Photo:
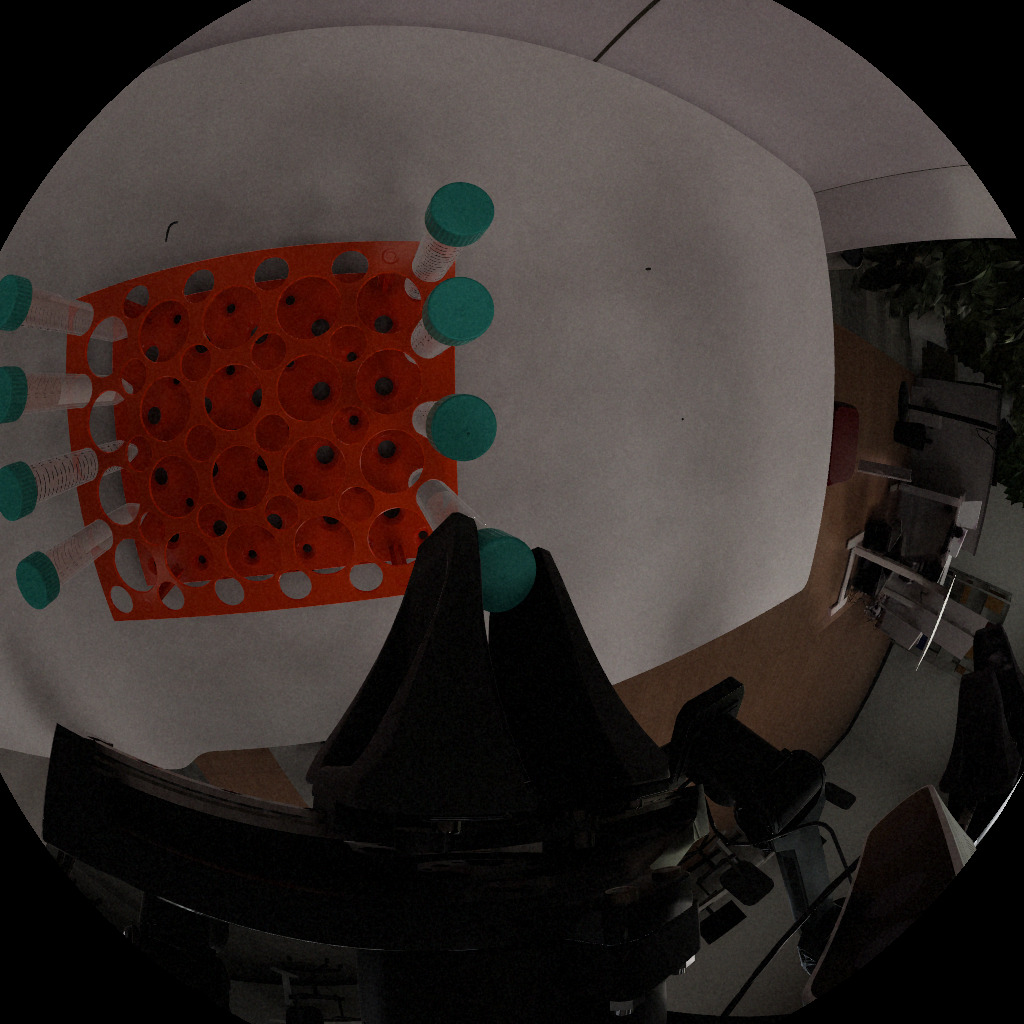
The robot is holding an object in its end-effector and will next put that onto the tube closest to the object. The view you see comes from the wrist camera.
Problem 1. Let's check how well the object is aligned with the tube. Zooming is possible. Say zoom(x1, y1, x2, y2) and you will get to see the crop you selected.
zoom(370, 460, 530, 620)
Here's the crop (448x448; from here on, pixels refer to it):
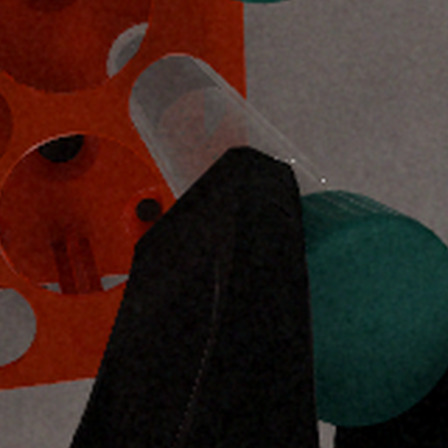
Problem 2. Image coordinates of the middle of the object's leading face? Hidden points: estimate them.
(324, 294)
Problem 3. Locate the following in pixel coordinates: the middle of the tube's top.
(270, 221)
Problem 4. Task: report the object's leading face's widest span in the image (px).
213 px
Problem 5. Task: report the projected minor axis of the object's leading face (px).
183 px
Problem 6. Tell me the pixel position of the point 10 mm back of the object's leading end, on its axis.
(370, 323)
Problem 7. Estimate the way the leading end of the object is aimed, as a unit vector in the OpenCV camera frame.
[-0.49, -0.15, 0.86]
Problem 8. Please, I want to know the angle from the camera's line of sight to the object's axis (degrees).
30 deg
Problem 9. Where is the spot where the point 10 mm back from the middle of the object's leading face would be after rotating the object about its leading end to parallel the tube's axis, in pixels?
(356, 335)
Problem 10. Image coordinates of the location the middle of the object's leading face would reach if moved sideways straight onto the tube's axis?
(324, 290)
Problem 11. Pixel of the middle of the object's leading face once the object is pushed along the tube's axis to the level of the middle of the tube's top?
(270, 224)
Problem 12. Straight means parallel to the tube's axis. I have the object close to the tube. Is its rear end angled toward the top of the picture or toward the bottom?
Top
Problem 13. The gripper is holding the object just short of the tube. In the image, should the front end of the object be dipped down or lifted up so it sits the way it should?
up
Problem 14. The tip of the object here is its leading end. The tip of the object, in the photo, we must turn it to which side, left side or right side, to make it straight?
right
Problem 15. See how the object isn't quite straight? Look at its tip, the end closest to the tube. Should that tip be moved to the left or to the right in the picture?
Right
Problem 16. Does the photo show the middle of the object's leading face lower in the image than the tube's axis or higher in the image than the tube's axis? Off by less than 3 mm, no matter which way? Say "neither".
neither
